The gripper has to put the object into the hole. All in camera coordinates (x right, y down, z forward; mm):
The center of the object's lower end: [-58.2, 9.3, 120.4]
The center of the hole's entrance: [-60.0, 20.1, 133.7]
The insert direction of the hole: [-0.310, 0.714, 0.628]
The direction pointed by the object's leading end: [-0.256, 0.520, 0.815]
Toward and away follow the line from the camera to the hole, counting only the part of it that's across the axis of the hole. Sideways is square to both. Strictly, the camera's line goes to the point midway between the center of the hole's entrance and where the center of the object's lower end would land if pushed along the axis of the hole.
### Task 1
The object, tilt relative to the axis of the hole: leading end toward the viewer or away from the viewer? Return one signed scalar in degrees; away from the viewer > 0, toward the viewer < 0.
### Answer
14

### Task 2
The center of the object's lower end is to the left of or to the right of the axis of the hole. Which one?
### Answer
Left

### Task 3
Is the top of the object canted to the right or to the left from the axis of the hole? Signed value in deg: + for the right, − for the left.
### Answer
-7

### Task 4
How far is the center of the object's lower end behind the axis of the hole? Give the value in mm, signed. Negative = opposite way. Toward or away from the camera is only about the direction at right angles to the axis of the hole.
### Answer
-1.7
